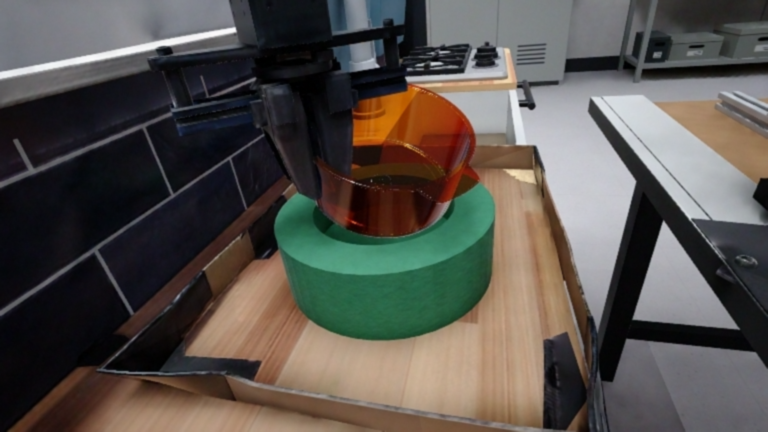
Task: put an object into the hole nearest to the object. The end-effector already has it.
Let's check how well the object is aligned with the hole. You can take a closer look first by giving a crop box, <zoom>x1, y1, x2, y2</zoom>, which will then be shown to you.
<zoom>240, 40, 520, 320</zoom>
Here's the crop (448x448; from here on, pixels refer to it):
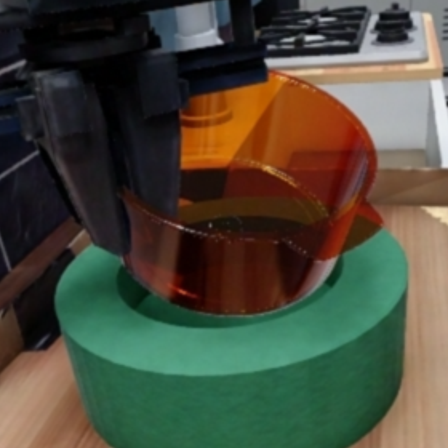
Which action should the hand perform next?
Tilt the object's upper end 10 degrees to the left and 20 degrees further from the camera, pivoting on its leading end. Shift the object 2.8 mm further from the camera. Then guide it straight in.
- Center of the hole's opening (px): [228, 263]
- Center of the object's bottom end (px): [225, 230]
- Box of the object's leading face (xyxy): [112, 159, 336, 319]
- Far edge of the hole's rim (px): [223, 217]
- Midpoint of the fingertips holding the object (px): [126, 235]
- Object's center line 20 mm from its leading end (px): [231, 186]
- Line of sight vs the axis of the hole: 62 degrees
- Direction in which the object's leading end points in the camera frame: [-0.09, 0.65, 0.76]
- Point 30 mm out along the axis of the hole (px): [219, 186]
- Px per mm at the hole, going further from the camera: 1.3
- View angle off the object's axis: 46 degrees
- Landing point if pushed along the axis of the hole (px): [230, 267]
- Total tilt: 22 degrees
